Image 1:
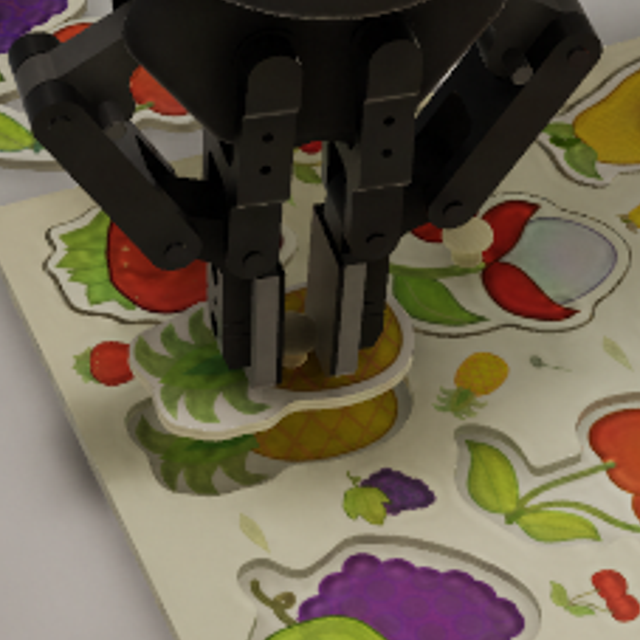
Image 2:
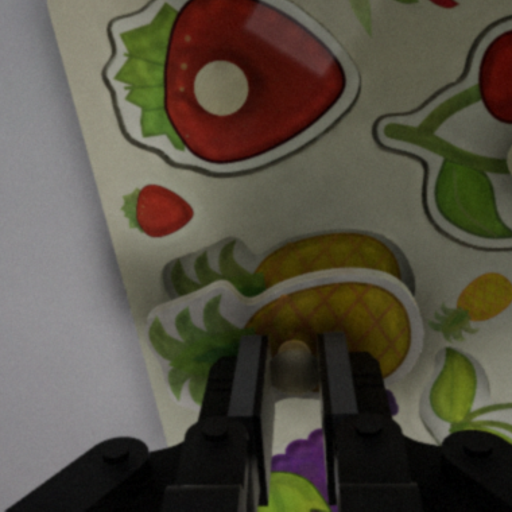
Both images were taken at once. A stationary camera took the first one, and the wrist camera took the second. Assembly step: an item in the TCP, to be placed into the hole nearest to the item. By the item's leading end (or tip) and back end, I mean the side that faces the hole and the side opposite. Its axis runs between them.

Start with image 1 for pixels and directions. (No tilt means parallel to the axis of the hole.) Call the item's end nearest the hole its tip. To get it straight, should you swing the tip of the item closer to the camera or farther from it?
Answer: closer

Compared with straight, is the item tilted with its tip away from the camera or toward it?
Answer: It's tilted with its tip away from the camera.

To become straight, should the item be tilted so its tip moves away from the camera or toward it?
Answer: It should be tilted so its tip moves toward the camera.

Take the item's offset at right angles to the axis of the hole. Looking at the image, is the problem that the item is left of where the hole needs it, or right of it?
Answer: It's right of it.

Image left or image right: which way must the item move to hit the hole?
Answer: Image left

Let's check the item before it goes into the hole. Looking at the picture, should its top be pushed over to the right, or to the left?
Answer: Left

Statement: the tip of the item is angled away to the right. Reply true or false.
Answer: false

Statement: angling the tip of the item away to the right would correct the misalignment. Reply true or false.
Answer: true
